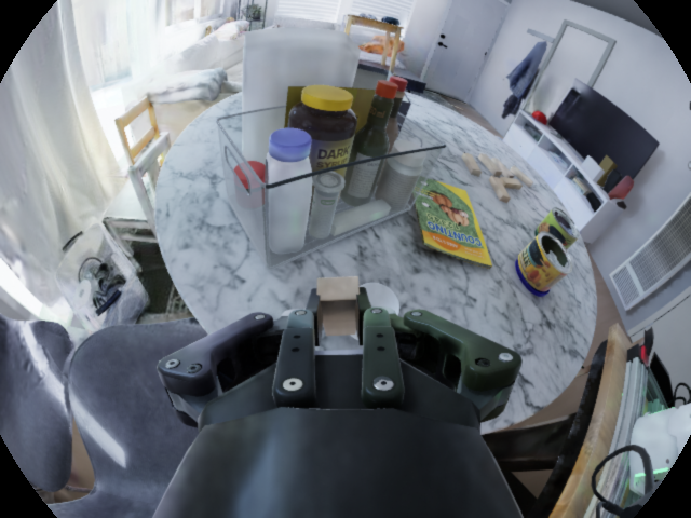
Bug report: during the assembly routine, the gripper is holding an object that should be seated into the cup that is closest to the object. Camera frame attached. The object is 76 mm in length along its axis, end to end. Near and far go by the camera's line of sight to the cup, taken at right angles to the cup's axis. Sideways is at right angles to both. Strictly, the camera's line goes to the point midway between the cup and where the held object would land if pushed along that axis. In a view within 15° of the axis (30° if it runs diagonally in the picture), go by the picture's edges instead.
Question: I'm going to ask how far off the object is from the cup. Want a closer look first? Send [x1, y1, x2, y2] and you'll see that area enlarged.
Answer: [210, 240, 430, 460]
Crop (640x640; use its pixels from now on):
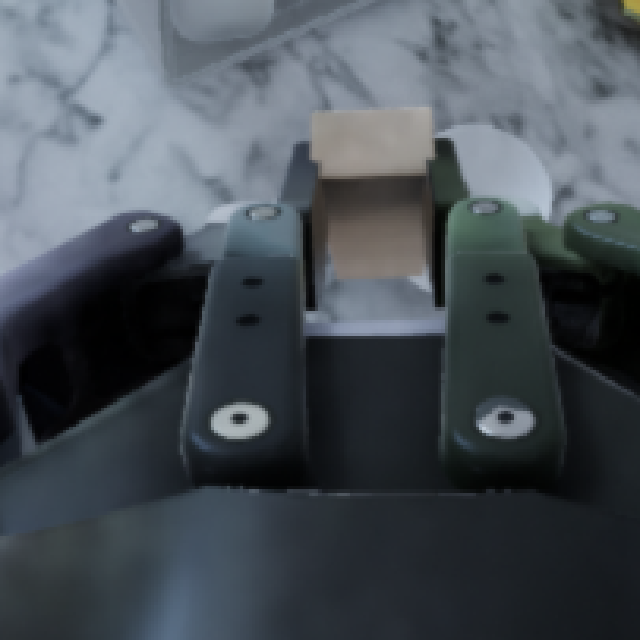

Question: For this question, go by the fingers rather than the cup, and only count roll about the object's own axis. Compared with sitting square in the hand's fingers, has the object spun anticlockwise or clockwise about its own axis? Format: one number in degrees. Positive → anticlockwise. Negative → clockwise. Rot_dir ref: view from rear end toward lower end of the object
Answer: 2

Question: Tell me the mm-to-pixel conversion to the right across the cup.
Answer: 3.1

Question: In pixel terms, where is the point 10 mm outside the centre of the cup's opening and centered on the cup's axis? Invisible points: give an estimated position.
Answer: [493, 172]

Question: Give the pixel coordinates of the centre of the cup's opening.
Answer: [484, 186]

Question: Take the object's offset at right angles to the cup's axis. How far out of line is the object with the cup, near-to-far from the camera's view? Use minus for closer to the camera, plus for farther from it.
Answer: -42.2 mm

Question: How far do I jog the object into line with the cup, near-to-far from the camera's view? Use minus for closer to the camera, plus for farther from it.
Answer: +42.2 mm

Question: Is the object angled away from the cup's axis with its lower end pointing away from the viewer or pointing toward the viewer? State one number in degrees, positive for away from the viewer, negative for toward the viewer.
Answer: 10

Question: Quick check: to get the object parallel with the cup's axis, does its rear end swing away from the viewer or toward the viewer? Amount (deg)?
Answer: away, 10°

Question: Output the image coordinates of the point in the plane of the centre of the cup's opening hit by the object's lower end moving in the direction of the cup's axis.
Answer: [375, 261]

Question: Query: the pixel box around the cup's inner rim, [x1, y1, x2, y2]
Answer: [416, 127, 549, 250]

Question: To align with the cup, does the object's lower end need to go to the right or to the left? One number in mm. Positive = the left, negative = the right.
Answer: -16.7

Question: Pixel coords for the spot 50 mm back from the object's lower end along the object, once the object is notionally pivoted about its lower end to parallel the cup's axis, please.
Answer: [418, 175]

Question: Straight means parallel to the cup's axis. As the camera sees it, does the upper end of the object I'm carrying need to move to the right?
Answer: Yes

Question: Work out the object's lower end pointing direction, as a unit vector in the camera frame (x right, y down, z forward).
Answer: [0.00, 0.52, 0.85]

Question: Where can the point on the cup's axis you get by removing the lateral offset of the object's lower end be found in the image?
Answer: [490, 177]

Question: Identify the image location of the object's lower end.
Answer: [379, 253]
